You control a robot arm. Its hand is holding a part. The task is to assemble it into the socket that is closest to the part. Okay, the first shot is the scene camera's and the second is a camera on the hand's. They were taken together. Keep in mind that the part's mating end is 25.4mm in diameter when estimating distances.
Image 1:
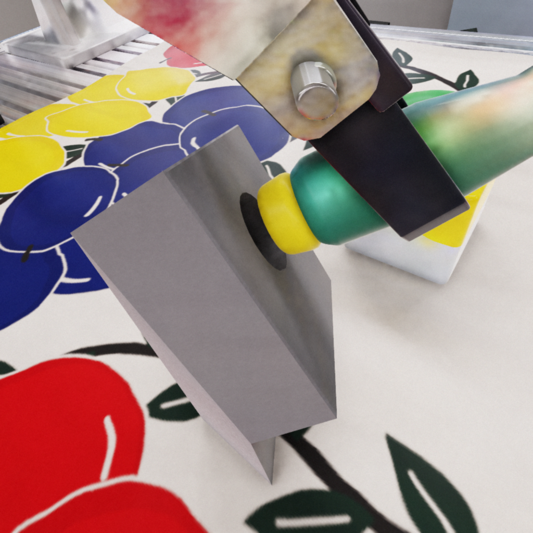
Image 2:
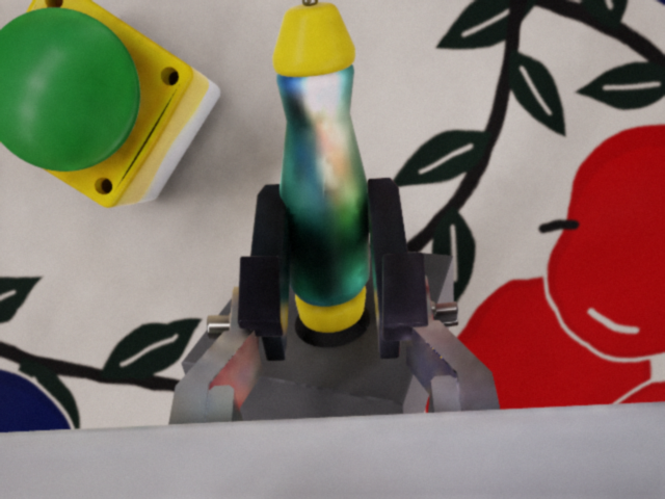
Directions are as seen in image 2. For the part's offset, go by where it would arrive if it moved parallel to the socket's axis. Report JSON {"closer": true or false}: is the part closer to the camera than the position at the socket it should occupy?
{"closer": true}

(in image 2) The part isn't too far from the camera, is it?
No, it isn't.

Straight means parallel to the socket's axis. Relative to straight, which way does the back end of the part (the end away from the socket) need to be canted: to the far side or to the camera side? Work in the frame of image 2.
Camera side

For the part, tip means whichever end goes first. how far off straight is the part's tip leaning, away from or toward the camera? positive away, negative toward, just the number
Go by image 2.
-3.1°

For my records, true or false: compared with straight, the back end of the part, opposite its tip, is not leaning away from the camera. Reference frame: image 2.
False
